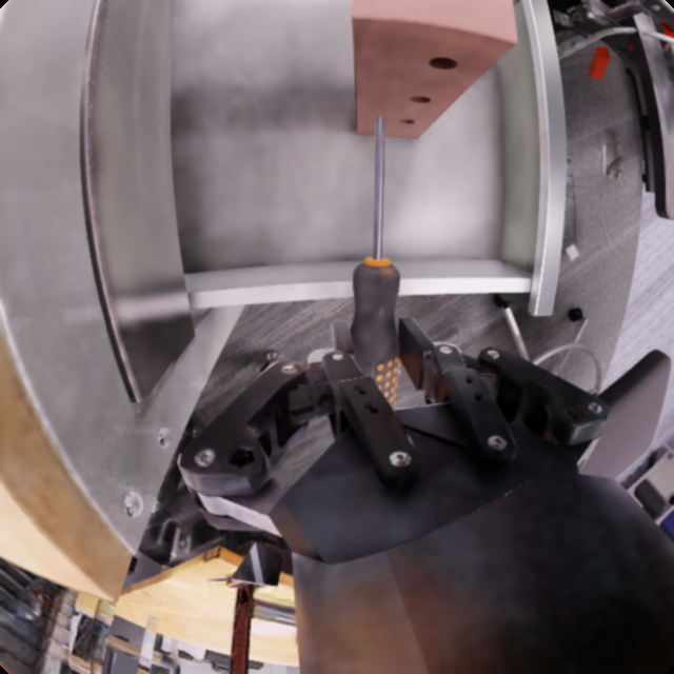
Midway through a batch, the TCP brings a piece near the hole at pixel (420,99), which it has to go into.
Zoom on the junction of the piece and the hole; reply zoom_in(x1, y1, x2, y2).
zoom_in(310, 40, 470, 200)
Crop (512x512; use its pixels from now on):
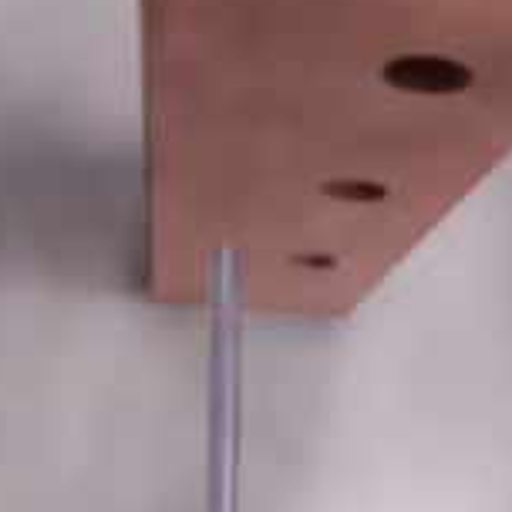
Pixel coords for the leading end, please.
[225, 239]
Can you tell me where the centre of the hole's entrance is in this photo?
[354, 191]
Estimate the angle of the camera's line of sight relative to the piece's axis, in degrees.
75
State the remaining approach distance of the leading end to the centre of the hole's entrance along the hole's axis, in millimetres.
7.6 mm
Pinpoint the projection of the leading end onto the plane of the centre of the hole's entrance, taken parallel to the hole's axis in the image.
[226, 193]
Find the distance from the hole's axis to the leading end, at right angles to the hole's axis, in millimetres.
18.3
